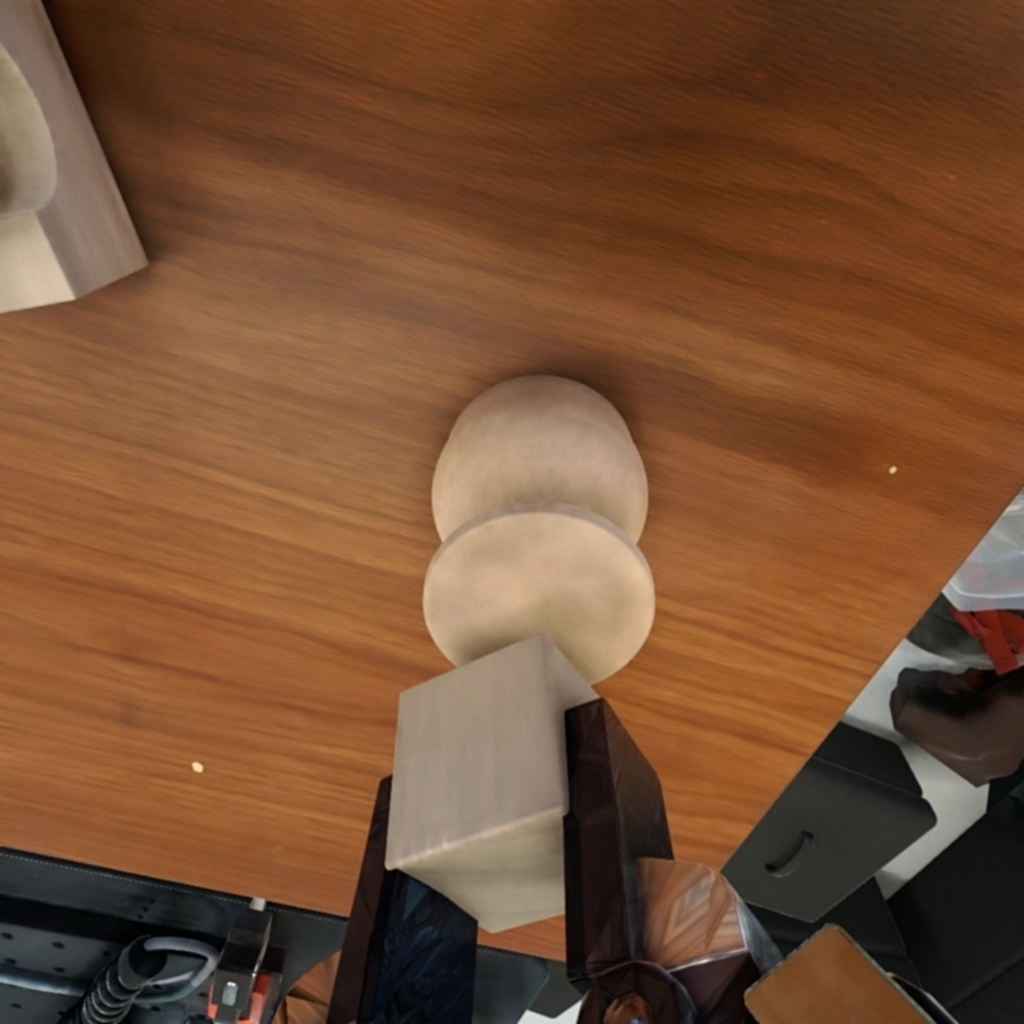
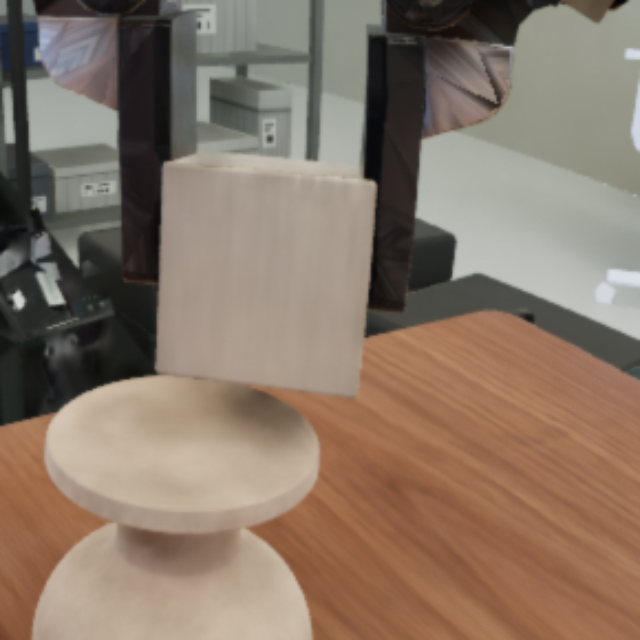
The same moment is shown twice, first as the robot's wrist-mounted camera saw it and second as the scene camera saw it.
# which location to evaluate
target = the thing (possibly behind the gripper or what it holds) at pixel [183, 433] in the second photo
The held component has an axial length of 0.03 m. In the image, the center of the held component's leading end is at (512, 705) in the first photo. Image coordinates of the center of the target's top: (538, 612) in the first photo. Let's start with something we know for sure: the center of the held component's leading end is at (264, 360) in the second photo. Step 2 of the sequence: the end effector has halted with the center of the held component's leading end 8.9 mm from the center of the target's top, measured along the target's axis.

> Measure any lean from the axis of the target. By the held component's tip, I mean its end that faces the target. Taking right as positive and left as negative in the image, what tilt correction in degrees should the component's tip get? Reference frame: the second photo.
1.6°

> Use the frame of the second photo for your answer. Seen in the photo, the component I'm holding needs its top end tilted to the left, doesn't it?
Yes

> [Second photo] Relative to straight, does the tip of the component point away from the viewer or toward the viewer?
toward

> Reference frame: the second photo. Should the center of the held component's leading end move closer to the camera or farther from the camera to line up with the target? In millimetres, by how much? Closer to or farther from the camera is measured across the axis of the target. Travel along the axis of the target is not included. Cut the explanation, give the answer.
closer, 8.3 mm

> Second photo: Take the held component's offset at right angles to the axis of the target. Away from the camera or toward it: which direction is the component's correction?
Toward the camera.

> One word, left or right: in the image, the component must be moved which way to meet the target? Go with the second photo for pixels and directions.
left

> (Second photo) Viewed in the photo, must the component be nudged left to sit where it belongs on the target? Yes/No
Yes
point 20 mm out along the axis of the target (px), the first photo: (537, 696)
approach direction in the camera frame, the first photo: [0.04, -0.51, 0.86]
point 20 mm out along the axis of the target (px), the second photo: (187, 307)
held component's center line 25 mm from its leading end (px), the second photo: (277, 194)
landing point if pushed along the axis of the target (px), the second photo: (260, 412)
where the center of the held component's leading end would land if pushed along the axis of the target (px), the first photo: (514, 669)

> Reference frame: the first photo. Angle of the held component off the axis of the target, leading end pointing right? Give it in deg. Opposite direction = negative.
-4.3
